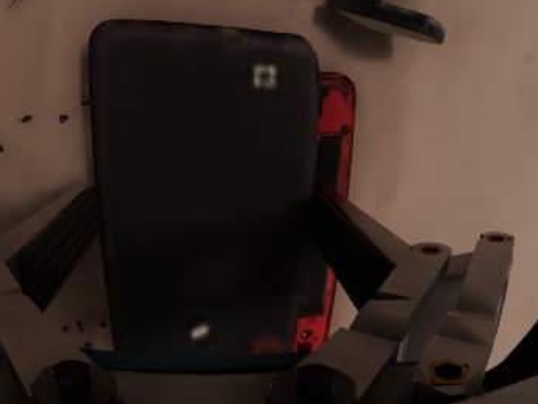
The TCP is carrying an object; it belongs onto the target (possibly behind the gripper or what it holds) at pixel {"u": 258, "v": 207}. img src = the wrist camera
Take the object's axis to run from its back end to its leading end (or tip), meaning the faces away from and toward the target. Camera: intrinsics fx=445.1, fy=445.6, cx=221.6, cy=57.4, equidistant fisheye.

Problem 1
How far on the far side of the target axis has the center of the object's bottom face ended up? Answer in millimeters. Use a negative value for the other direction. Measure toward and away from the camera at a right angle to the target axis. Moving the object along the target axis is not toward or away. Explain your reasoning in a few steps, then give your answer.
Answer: Leading end at [202, 241], target at [258, 207]
Gap along the axis ≈ 14.1 mm
Pushed straight on, it lands at [203, 225]
Its miss has a component of 10.7 px to the far side
Scale that way ≈ 2.11 px/mm
Offset = 10.7 / 2.11 = 5.1 mm
So: 5.1
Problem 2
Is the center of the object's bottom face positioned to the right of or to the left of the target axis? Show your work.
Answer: Leading end at [202, 241], target at [258, 207]
Gap along the axis ≈ 14.1 mm
Pushed straight on, it lands at [203, 225]
Its miss has a component of 57.4 px left
Scale that way ≈ 2.41 px/mm
Offset = 57.4 / 2.41 = 23.8 mm
So: Left
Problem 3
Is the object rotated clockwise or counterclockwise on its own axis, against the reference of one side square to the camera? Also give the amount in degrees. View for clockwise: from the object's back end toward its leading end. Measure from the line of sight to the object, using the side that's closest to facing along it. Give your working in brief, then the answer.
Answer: Across its leading end, its midline runs from [97, 236] to [308, 239]
Square to the camera, that would run from [97, 234] to [308, 242]
So it's rolled about 1° counterclockwise
So: Counterclockwise, 1°
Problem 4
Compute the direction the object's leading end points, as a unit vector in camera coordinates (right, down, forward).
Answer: [-0.02, -0.10, 0.99]
